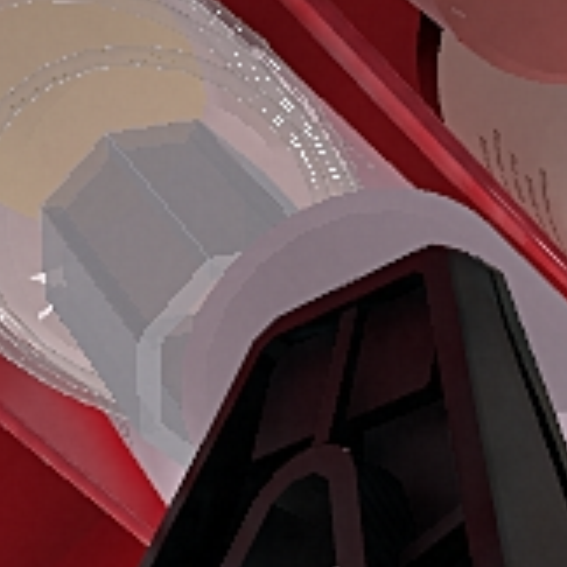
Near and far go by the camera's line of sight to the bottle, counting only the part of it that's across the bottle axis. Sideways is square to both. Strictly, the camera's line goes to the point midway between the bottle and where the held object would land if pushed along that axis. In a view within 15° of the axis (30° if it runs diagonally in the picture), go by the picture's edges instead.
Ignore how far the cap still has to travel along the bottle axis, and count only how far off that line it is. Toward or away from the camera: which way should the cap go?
Away from the camera

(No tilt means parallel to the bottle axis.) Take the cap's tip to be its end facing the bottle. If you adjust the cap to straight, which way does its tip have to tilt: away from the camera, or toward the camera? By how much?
Away from the camera, 2.2 degrees

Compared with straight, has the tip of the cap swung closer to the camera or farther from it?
closer

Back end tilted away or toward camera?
away

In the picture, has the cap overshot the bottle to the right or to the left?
It has overshot to the right.
